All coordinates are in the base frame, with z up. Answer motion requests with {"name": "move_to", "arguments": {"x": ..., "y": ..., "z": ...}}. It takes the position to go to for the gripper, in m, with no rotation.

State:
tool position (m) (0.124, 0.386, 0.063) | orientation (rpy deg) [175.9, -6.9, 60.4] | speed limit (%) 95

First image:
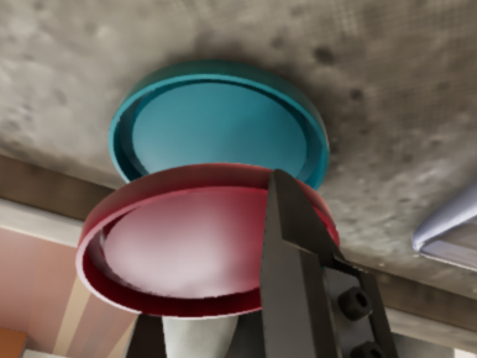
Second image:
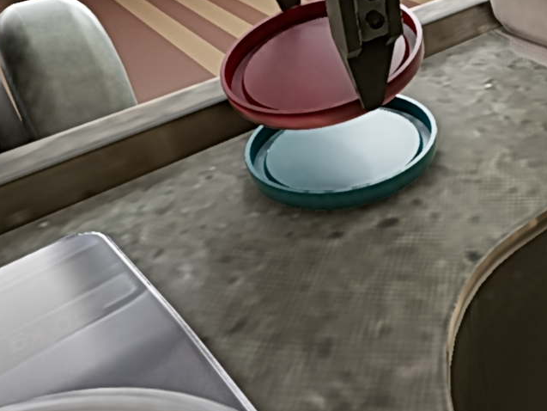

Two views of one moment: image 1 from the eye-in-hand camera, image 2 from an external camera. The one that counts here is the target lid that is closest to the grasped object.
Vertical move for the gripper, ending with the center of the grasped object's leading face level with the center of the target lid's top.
{"name": "move_to", "arguments": {"x": 0.124, "y": 0.386, "z": 0.029}}
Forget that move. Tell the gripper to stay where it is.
{"name": "move_to", "arguments": {"x": 0.124, "y": 0.386, "z": 0.063}}
